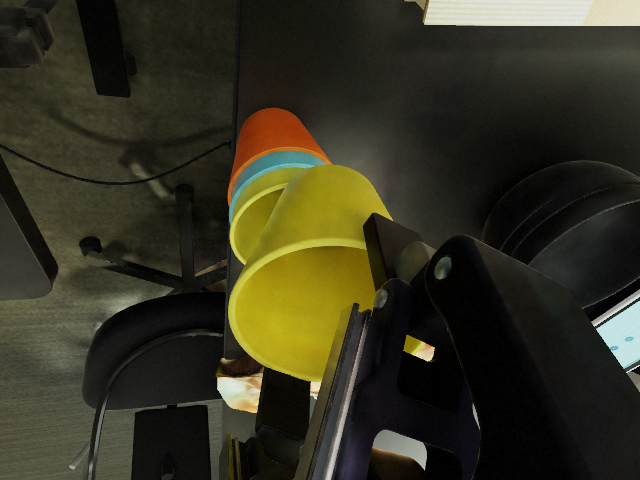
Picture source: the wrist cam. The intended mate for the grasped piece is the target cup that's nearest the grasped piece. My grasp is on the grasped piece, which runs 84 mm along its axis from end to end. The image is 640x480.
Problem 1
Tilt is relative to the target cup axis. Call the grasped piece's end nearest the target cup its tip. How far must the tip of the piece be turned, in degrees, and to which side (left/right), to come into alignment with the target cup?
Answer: 10.3 degrees, left
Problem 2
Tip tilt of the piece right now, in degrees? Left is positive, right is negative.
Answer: -10.3°
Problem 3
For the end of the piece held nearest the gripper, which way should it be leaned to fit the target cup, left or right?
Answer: right
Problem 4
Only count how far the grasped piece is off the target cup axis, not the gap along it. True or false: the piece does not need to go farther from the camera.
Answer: False
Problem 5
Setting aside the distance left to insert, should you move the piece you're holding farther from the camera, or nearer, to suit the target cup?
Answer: Farther
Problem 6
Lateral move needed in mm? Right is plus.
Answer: -24 mm
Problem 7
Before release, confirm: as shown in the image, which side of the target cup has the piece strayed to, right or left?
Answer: Right
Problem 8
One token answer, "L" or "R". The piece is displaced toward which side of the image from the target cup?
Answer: R
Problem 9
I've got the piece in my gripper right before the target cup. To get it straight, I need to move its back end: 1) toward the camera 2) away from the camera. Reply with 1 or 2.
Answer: 2
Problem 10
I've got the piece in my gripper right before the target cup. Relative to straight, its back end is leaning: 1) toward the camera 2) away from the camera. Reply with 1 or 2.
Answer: 1
